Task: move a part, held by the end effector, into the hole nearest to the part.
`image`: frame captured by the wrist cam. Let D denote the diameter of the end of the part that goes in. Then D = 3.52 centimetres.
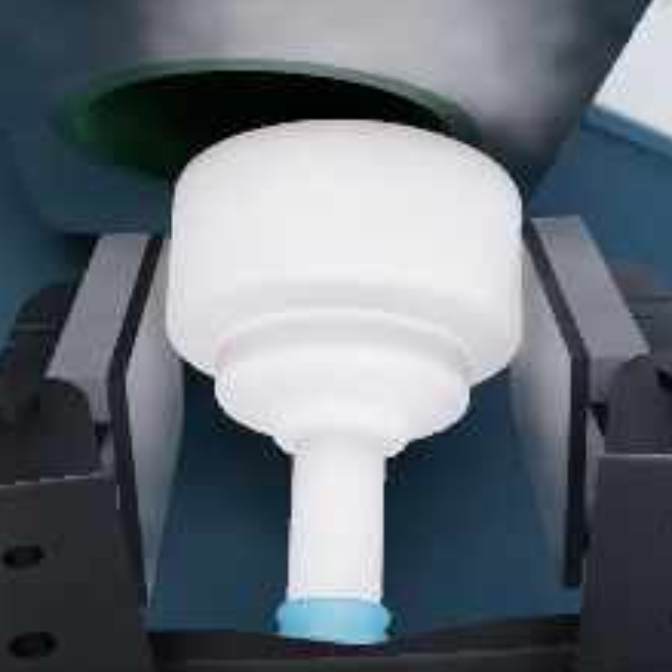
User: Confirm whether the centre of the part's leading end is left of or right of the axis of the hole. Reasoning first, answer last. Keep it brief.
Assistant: Leading end at (347, 204), hole at (265, 139)
Gap along the axis ≈ 4.7 mm
Pushed straight in, it lands at (348, 161)
Its miss has a component of 84.0 px right
Scale that way ≈ 9.93 px/mm
Offset = 84.0 / 9.93 = 8.5 mm
=> right
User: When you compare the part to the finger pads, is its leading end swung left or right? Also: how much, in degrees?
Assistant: 4 degrees right
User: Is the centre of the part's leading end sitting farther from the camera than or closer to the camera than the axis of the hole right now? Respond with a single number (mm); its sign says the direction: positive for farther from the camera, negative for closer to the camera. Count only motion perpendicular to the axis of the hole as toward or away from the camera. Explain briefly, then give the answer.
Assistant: Leading end at (347, 204), hole at (265, 139)
Gap along the axis ≈ 4.7 mm
Pushed straight in, it lands at (348, 161)
Its miss has a component of 18.8 px farther from the camera
Scale that way ≈ 3.14 px/mm
Offset = 18.8 / 3.14 = 6.0 mm
=> 6.0
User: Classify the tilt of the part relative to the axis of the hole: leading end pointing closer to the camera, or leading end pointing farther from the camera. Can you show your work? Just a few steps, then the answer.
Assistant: If it were straight, the part would be seen about 74° from end-on
It's seen about 63° from end-on
Its rear end leans 74 - 63 = 11° closer to the camera, so its leading end points farther from the camera
=> farther
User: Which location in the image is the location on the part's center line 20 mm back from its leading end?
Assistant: (342, 389)
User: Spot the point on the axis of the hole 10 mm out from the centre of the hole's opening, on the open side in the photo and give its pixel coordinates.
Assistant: (260, 236)
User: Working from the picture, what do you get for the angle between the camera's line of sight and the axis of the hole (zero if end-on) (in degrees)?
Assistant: 71
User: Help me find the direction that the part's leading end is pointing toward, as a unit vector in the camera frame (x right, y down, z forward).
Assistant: [0.04, -0.87, 0.50]
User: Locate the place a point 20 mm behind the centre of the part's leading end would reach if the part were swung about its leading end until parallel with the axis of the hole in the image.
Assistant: (340, 399)
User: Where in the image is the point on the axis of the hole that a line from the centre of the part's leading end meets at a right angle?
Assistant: (263, 184)
